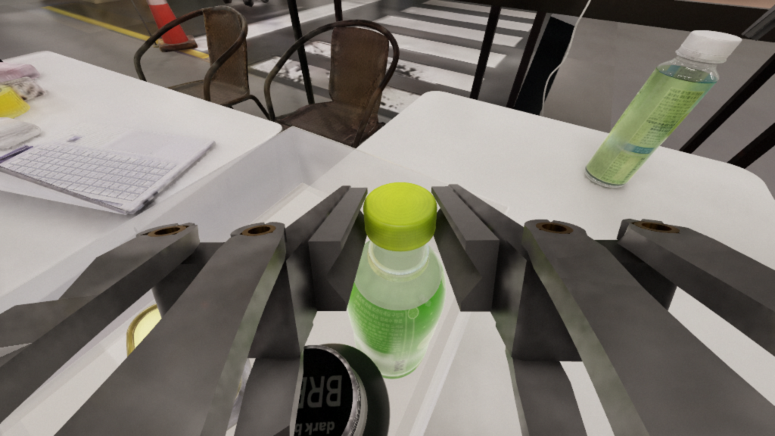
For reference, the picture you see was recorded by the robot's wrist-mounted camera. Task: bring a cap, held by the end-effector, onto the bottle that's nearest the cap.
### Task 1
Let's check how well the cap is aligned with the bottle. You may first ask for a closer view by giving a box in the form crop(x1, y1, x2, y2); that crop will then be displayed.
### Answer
crop(340, 160, 470, 290)
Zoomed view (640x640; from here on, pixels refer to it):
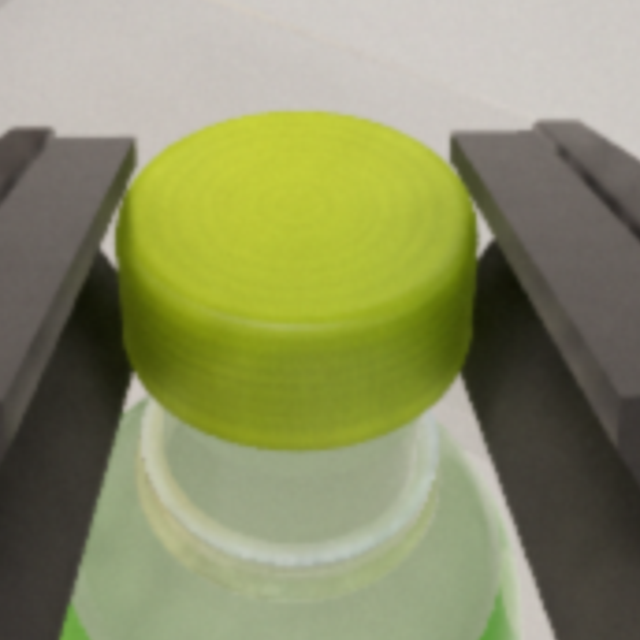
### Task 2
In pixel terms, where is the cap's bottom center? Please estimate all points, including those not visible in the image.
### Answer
(296, 320)
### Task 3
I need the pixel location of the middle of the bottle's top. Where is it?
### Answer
(295, 363)
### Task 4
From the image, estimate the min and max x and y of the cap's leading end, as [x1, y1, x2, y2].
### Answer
[123, 212, 471, 451]
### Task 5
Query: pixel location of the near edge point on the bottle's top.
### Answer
(286, 477)
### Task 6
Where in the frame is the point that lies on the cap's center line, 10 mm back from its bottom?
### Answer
(295, 233)
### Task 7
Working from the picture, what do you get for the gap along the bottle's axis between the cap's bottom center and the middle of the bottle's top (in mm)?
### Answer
9.4 mm
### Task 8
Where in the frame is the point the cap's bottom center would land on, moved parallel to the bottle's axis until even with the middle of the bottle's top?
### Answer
(290, 385)
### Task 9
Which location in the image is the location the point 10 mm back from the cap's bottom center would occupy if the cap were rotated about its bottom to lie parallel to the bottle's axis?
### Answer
(302, 241)
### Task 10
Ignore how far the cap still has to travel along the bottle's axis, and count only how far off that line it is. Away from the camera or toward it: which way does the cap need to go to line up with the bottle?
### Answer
away
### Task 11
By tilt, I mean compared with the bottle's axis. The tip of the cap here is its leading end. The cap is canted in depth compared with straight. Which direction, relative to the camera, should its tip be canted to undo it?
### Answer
Away from the camera
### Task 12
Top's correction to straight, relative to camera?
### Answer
5.6° toward the camera.
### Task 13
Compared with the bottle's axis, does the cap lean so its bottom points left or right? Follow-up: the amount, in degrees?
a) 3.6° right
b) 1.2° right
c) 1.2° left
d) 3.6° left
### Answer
a
